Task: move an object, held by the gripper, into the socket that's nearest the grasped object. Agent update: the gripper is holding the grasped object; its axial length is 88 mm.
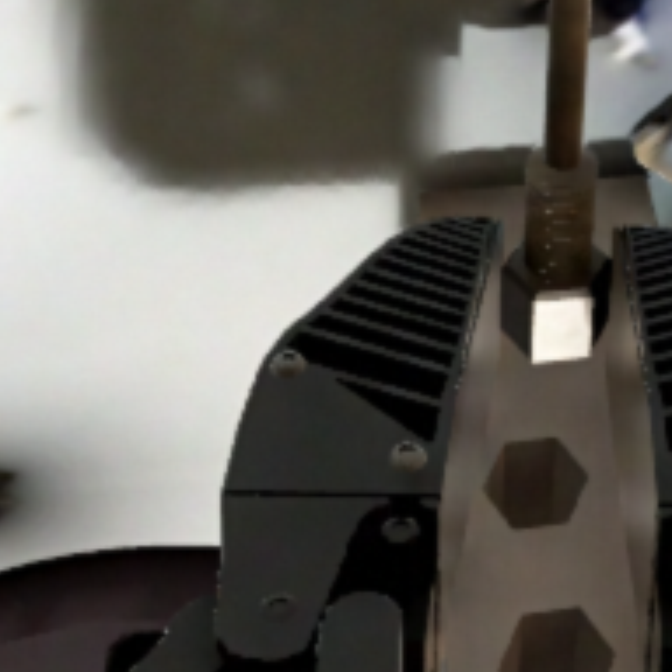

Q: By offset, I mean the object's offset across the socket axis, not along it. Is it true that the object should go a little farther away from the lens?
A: No
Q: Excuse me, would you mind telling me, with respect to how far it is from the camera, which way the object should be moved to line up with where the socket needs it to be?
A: Nearer the camera
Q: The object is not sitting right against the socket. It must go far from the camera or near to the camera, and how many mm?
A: Near to the camera, by 3 mm.
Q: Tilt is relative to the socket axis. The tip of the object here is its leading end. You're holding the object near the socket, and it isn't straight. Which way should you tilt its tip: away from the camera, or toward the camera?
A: away
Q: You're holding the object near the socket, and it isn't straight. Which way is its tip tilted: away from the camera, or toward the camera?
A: toward
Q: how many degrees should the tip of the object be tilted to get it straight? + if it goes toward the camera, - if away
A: -9°
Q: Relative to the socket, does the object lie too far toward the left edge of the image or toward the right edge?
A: It lies too far toward the right edge.
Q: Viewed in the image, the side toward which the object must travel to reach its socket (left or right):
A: Left
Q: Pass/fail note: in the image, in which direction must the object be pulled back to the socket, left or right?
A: Left
